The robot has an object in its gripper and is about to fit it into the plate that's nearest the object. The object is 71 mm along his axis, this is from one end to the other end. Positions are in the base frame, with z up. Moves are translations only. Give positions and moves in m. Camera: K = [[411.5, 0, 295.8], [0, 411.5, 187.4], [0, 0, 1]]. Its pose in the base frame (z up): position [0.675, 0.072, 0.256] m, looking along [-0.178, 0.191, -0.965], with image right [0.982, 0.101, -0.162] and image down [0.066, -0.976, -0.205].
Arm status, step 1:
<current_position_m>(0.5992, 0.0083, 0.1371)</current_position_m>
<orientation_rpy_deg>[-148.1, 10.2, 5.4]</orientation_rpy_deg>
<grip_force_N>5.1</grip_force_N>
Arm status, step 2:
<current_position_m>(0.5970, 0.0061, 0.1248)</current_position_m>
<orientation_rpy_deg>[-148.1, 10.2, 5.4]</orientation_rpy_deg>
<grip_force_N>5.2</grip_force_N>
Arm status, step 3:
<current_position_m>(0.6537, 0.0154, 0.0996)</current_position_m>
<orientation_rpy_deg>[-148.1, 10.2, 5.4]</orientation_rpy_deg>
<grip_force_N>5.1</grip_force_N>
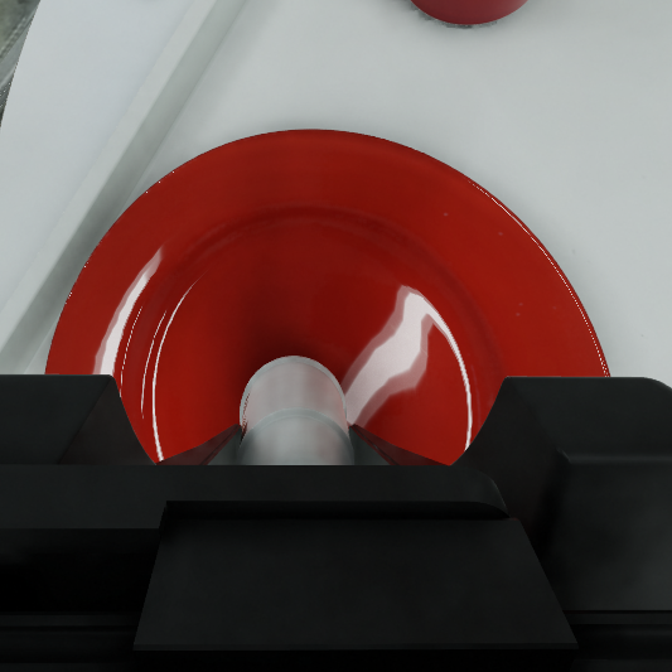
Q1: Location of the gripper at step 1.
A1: (0.5992, 0.0083, 0.1371)
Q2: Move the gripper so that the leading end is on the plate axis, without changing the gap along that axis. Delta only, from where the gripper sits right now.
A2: (0.0019, -0.0053, 0.0000)
